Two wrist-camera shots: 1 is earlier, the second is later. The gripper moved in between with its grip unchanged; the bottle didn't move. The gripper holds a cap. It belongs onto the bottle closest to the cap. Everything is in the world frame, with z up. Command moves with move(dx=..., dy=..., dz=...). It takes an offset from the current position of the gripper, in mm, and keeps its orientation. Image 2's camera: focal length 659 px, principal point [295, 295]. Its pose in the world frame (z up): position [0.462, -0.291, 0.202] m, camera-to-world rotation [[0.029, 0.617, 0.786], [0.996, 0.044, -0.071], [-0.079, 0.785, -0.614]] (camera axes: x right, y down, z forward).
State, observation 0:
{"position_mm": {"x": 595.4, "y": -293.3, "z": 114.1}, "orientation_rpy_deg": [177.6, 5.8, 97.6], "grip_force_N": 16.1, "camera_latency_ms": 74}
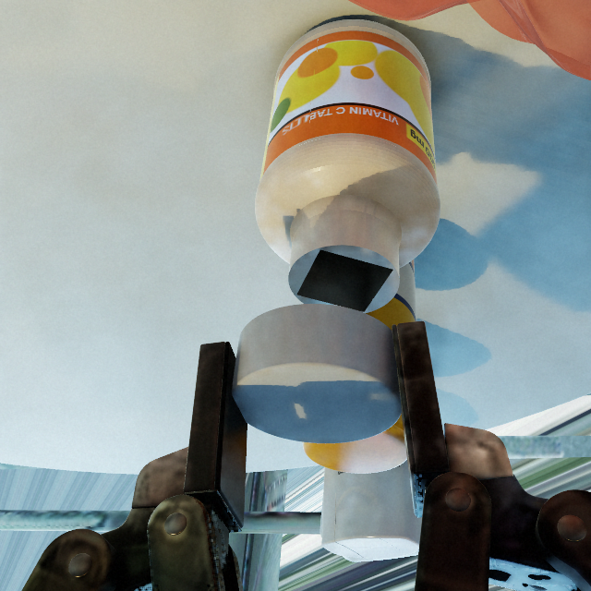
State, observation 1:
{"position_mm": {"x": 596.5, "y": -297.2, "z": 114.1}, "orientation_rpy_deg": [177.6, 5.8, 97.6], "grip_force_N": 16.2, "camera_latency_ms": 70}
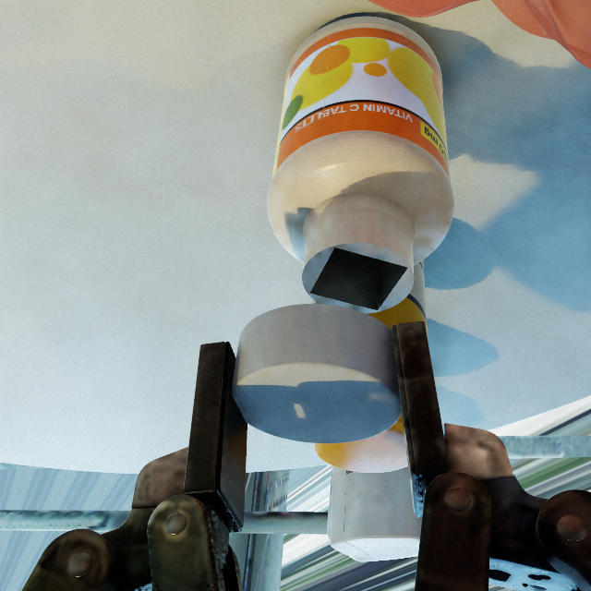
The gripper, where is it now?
{"x": 596.5, "y": -297.2, "z": 114.1}
